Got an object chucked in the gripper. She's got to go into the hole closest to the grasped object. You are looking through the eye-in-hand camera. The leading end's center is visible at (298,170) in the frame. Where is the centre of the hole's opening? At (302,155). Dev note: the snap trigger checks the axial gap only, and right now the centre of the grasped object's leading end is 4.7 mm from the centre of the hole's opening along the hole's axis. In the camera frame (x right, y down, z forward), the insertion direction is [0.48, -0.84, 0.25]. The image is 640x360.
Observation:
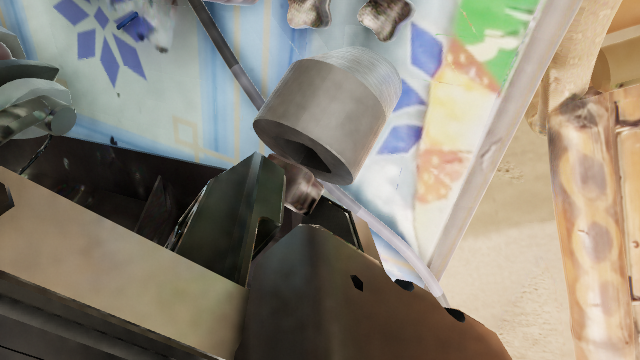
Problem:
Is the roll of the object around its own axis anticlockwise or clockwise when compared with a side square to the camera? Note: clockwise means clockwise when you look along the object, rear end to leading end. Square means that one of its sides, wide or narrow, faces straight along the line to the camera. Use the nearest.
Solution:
anticlockwise

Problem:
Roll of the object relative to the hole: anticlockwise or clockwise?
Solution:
clockwise

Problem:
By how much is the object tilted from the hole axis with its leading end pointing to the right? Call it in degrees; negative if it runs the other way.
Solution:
1

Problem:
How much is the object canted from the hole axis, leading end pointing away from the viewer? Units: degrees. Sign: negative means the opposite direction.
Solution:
-4

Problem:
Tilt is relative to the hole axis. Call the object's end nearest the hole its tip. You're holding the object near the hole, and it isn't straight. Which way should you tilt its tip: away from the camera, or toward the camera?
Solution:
away
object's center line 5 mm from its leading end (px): (290,182)
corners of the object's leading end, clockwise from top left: (266,149), (308,167), (328,190), (290,172)
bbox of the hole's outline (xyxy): [268, 133, 335, 175]
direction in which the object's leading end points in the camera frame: [0.51, -0.84, 0.19]
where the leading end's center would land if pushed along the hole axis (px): (305,159)
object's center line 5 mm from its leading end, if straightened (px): (291,182)
